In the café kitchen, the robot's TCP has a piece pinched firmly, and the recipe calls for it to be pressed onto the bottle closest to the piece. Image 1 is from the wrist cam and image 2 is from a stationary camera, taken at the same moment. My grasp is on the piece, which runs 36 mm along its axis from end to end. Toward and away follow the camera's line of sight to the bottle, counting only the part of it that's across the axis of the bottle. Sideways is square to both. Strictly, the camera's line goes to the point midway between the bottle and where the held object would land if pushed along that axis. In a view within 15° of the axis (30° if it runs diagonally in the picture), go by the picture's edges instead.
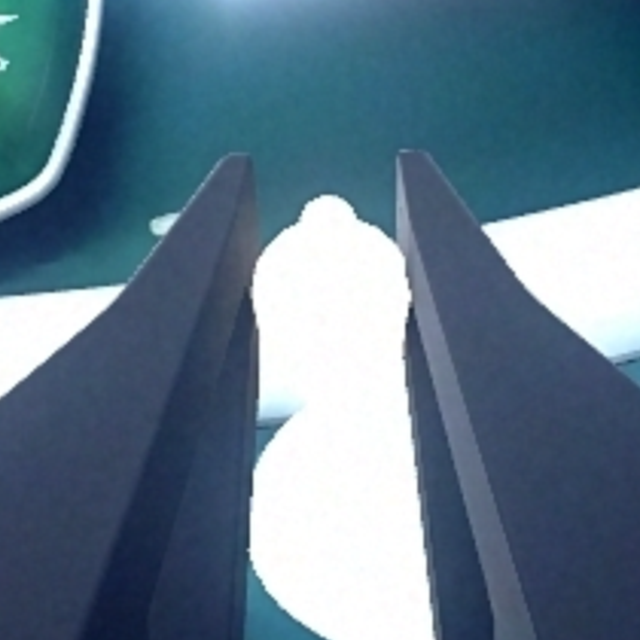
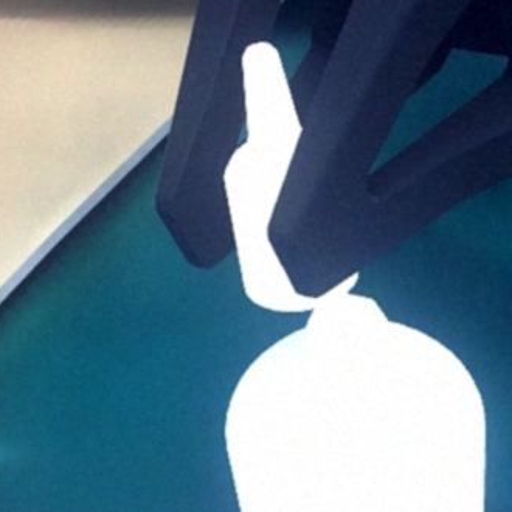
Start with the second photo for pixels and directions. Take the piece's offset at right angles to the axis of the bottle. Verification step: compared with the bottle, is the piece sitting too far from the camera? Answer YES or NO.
NO
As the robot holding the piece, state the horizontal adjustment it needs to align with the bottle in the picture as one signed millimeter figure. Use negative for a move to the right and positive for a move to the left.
-6 mm
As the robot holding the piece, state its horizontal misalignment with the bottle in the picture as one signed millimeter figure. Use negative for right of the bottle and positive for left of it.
+6 mm
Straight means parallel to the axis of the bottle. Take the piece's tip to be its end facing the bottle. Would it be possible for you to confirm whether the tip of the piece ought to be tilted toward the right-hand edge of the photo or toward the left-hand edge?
It ought to be tilted toward the left-hand edge.
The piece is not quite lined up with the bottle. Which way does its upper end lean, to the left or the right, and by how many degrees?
To the left, 3°
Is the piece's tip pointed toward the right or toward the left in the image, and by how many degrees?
Toward the right, 3°
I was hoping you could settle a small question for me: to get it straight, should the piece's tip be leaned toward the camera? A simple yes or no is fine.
No
